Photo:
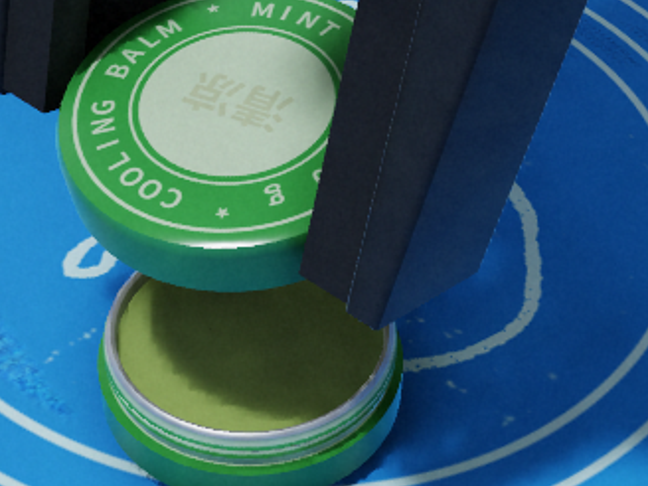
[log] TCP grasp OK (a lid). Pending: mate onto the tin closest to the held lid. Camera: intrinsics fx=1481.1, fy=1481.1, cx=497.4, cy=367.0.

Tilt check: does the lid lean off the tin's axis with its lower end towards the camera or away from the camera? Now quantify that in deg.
Away, 7 deg
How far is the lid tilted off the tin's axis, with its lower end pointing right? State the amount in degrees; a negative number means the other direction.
7
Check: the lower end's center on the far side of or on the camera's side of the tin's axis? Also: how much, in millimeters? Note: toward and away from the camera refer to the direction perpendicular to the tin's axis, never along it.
Far side, 5.2 mm
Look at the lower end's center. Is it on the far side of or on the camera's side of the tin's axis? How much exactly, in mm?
Far side, 5.2 mm
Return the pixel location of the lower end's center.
[247, 150]
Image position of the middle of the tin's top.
[251, 325]
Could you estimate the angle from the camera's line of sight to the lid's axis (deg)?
43 deg
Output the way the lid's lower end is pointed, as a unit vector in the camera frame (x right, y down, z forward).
[0.00, 0.55, 0.83]
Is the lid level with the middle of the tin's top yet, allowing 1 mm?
No
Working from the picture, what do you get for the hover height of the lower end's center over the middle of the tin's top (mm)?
28.3 mm
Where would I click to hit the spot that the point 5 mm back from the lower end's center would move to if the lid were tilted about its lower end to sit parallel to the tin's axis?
[246, 120]
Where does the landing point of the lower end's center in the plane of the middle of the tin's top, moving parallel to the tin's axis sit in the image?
[252, 299]
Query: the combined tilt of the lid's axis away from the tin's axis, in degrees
10 deg
